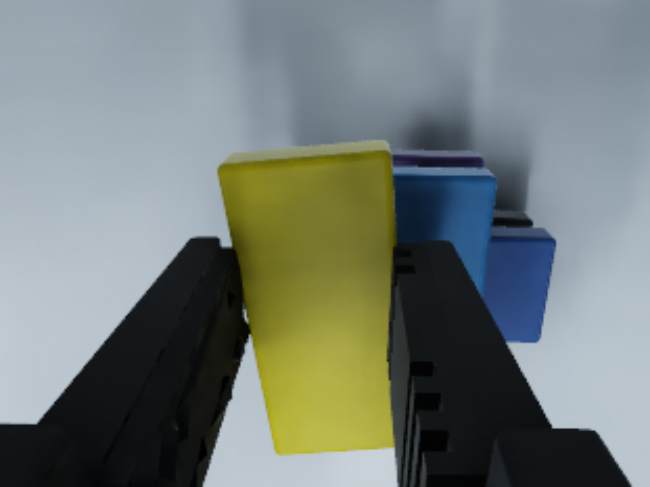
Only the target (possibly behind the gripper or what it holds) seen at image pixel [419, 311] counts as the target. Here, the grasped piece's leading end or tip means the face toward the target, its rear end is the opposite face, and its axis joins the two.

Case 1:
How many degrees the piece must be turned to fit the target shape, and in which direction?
6.0° clockwise

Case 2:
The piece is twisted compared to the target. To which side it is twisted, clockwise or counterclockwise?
Counterclockwise

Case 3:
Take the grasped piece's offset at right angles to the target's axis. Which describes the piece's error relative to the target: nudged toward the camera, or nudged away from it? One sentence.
It's nudged toward the camera.

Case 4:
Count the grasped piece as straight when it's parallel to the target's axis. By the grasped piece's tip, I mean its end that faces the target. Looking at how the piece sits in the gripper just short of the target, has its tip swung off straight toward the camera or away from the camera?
Its tip has swung 2.7° toward the camera.

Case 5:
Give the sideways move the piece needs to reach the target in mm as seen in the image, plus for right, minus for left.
+13.6 mm
